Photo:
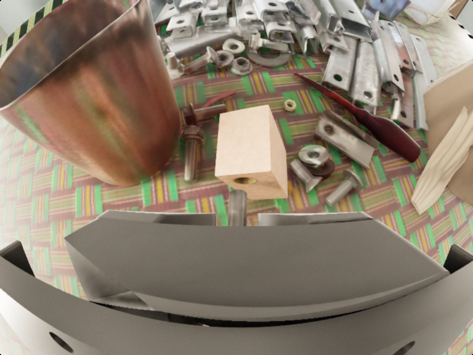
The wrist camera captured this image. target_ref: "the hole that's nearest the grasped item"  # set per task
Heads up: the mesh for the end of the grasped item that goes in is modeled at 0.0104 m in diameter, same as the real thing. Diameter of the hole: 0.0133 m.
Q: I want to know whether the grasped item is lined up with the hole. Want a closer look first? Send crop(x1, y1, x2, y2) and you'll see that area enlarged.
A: crop(190, 150, 290, 250)
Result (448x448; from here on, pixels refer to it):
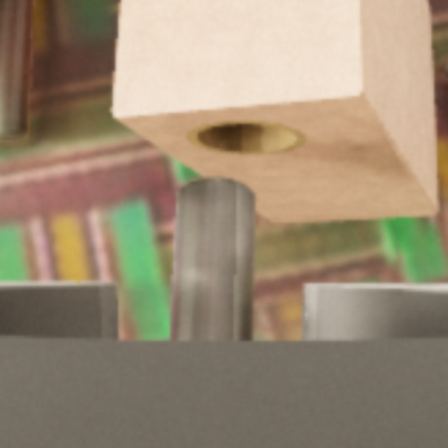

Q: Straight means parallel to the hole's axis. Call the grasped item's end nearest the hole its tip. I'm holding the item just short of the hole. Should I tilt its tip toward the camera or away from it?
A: Toward the camera.

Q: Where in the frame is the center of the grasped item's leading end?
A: (216, 186)

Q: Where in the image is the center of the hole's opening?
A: (246, 138)

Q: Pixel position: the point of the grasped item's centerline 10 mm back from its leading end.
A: (213, 261)

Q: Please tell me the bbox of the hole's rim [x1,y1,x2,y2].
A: [196, 123, 296, 152]

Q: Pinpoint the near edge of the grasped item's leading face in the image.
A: (216, 173)

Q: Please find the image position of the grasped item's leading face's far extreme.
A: (216, 198)

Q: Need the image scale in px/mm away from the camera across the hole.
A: 2.2

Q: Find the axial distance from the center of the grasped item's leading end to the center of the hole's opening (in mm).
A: 7 mm

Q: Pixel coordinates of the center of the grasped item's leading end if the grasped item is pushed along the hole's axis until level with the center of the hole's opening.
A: (218, 137)

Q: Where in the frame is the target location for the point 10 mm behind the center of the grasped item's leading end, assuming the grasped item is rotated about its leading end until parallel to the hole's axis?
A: (213, 262)

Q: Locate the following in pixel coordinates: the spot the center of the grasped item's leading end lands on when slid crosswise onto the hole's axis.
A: (245, 187)
